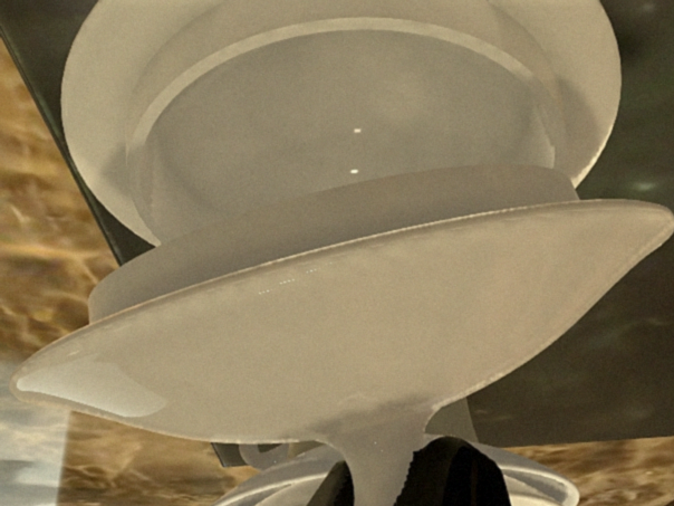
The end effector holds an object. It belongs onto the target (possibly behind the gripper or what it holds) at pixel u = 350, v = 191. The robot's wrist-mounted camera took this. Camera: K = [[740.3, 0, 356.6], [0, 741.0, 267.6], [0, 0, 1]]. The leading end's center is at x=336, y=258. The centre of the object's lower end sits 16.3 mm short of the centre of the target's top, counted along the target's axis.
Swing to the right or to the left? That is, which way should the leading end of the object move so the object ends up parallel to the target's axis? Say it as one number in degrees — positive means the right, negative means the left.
9
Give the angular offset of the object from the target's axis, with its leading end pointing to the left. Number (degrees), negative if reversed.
9
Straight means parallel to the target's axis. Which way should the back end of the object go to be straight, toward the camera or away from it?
Toward the camera, by 21°.
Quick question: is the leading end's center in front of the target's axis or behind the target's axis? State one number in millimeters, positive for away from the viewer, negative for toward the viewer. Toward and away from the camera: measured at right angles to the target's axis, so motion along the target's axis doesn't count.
-4.1
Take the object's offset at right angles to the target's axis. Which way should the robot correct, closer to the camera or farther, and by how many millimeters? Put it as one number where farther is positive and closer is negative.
+4.1 mm
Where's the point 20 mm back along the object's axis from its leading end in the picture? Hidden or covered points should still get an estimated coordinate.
x=367, y=381
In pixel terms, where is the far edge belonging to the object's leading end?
x=331, y=298
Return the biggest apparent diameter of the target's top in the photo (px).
438
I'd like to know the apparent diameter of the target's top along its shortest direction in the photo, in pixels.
280
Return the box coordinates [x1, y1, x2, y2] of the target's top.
[131, 16, 567, 297]
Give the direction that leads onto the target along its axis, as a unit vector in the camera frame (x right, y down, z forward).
[-0.07, -0.85, 0.53]
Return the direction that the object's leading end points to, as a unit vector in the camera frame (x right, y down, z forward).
[-0.24, -0.95, 0.19]
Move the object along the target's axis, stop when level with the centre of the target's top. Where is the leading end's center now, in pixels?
x=331, y=178
